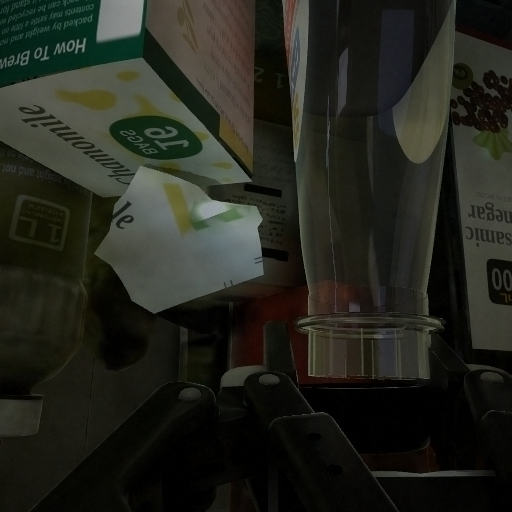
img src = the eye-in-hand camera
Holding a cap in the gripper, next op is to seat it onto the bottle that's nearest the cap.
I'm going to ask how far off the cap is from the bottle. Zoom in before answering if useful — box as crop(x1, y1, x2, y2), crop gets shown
crop(160, 222, 450, 512)
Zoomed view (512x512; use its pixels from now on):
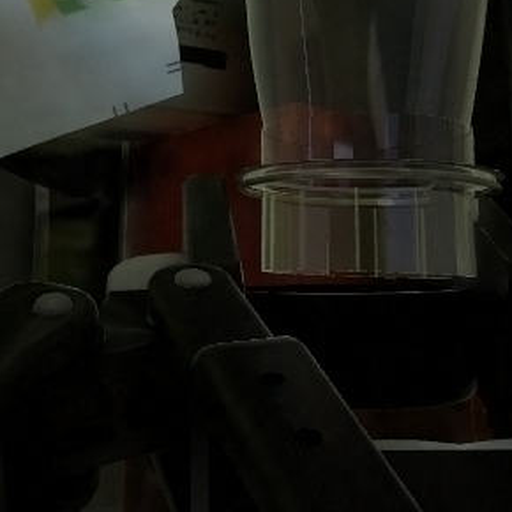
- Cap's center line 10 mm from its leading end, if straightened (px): (343, 351)
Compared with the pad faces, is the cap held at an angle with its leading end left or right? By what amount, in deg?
0°
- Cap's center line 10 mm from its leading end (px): (345, 351)
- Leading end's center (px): (342, 287)
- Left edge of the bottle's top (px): (260, 271)
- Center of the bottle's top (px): (367, 274)
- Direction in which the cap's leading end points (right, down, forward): [-0.01, -0.98, 0.20]
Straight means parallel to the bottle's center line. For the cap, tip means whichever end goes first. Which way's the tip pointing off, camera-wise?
Toward the camera.
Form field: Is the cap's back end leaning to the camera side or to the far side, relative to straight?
The back end leans 3° to the far side.
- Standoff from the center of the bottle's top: 2.2 mm
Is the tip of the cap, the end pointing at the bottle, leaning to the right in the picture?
No
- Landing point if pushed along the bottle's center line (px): (342, 273)
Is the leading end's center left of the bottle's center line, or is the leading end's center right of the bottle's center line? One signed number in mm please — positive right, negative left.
-4.0
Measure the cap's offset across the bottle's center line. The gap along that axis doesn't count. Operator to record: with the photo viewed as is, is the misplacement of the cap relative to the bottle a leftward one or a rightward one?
Leftward
